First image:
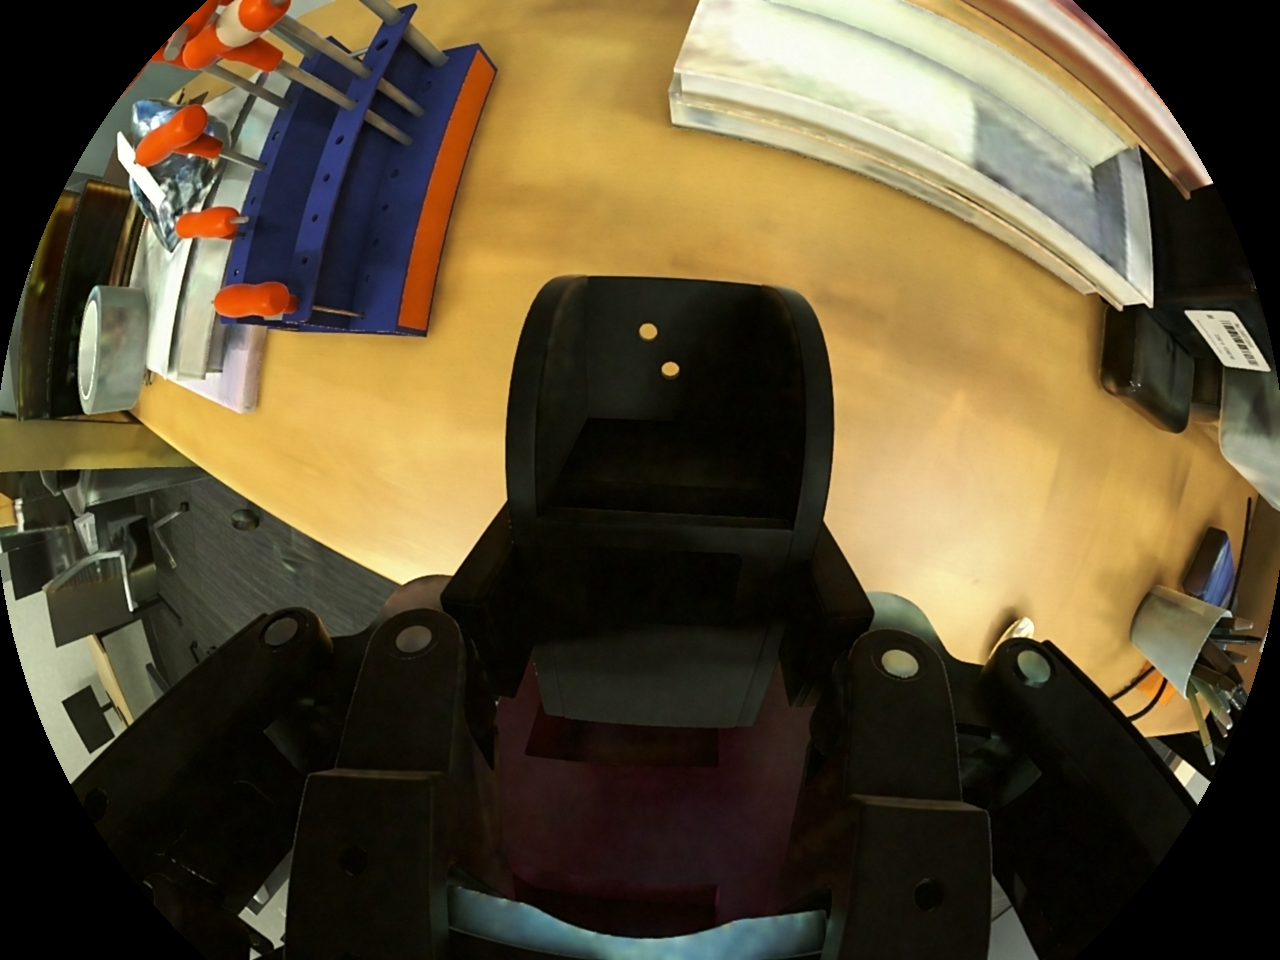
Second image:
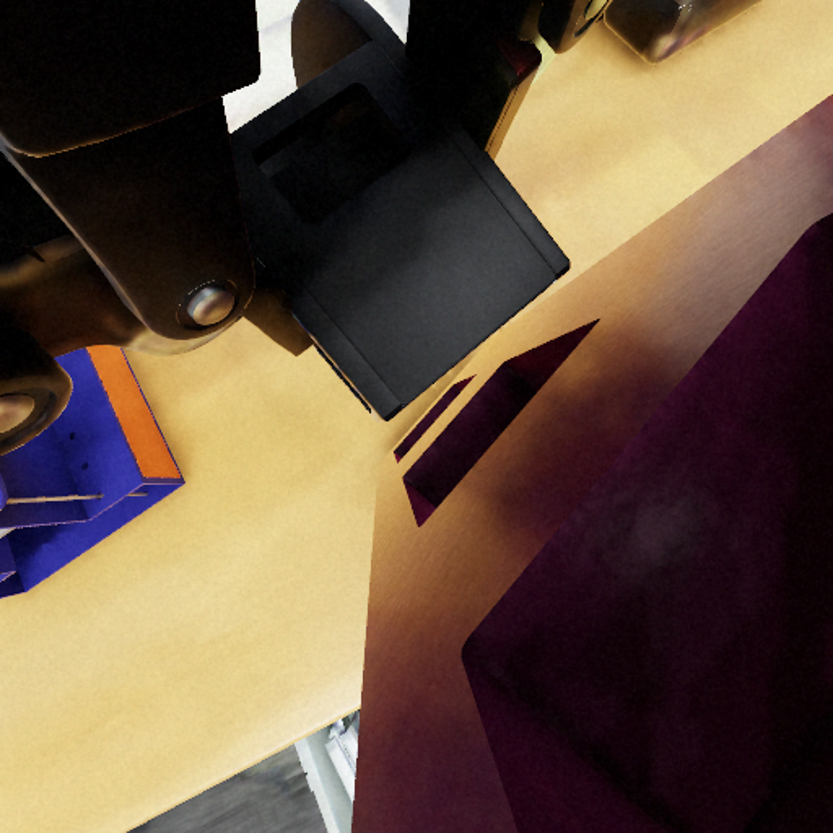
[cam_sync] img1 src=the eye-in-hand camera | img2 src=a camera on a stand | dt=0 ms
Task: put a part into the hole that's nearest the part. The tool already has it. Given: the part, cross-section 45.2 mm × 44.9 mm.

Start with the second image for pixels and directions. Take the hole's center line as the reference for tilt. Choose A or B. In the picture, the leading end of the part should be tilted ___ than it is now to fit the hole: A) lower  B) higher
B
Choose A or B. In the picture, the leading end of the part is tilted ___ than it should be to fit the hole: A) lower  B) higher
A
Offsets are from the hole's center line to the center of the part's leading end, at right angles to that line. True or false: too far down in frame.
False
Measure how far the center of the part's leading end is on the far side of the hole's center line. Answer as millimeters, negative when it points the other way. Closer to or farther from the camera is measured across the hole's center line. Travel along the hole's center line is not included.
4.8
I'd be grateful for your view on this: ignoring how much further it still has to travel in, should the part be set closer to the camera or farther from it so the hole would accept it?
closer
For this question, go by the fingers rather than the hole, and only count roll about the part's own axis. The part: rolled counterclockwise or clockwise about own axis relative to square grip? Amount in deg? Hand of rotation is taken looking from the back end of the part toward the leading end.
1° counterclockwise
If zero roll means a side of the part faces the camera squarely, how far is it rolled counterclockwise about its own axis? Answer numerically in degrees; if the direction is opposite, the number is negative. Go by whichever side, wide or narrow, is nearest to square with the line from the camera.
17
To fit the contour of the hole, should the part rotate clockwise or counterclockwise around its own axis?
clockwise
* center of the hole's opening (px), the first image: (630, 687)
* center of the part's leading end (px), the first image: (653, 649)
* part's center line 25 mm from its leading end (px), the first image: (659, 571)
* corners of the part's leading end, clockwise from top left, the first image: (578, 583), (734, 592), (754, 728), (544, 716)
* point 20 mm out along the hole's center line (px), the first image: (619, 636)
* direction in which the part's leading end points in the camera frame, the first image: [-0.03, 0.89, 0.46]
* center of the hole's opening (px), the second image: (474, 419)
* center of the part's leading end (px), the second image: (453, 364)
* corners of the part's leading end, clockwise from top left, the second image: (378, 425), (489, 332), (576, 264), (385, 424)
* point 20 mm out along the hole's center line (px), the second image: (409, 359)
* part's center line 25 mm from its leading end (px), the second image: (386, 281)
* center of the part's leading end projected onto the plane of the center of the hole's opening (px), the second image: (489, 397)
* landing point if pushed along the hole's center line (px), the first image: (657, 677)
